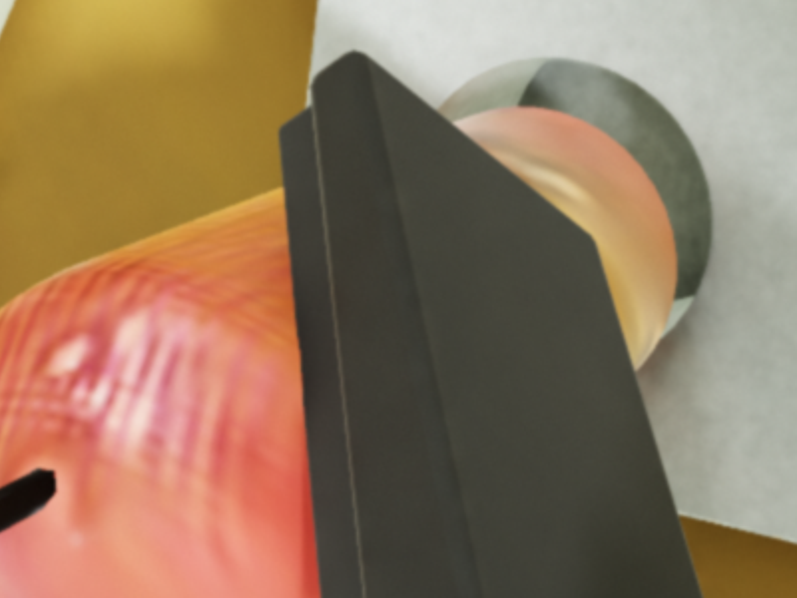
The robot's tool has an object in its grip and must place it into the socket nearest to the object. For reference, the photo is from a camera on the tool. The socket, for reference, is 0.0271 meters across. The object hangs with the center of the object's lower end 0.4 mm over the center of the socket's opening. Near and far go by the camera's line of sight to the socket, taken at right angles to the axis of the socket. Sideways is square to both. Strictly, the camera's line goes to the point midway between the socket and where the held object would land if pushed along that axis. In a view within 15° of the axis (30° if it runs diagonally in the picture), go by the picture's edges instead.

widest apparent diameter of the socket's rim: 322 px
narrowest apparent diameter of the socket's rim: 300 px
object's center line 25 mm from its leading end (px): (421, 320)
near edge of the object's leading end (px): (656, 181)
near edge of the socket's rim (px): (687, 134)
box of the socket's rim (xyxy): [403, 58, 712, 371]
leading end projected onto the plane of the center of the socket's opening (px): (532, 257)
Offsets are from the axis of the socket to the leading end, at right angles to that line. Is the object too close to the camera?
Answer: No.
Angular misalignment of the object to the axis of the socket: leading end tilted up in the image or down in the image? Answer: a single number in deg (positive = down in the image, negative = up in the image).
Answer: 1.1
